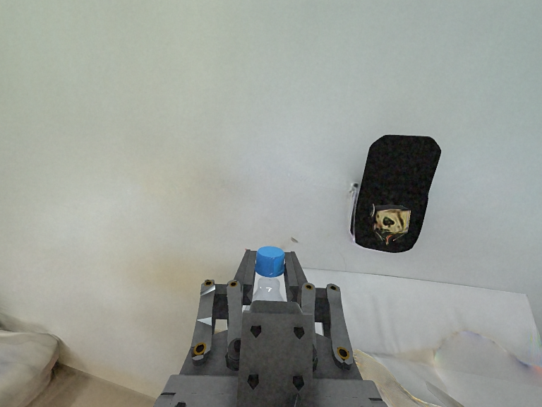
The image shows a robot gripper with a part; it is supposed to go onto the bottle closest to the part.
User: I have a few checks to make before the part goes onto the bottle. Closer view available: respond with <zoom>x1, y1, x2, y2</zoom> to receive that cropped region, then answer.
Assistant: <zoom>220, 240, 320, 340</zoom>
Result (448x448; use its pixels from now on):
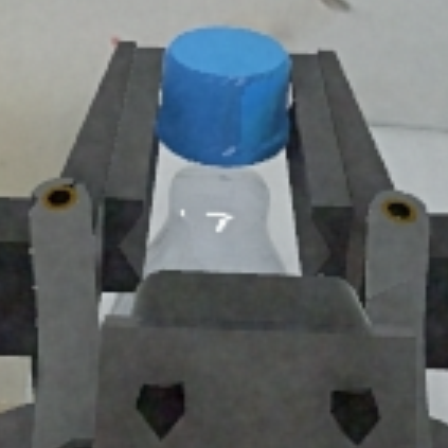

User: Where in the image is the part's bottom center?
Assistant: (222, 129)

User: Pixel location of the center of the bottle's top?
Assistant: (219, 191)

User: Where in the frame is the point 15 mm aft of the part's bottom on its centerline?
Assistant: (226, 72)

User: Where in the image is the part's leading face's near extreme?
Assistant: (219, 167)

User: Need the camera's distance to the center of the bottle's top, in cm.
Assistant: 21.8 cm

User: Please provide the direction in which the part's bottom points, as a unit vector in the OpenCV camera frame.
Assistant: [-0.06, 0.99, 0.15]

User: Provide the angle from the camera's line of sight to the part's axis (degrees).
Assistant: 61°

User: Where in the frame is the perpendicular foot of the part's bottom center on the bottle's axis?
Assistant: (225, 122)

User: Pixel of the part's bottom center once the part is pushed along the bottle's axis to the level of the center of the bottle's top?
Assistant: (217, 200)

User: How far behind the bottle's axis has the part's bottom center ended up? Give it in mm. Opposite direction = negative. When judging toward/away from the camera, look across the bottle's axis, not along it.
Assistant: -3.0

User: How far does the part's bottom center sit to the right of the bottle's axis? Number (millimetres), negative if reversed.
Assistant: -0.4

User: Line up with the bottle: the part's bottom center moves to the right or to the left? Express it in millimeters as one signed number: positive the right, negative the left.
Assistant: +0.4

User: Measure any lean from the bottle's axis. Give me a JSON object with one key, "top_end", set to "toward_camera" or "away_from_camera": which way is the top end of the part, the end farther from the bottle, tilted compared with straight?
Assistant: {"top_end": "away_from_camera"}

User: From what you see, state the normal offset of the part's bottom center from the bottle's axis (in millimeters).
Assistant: 3.1 mm
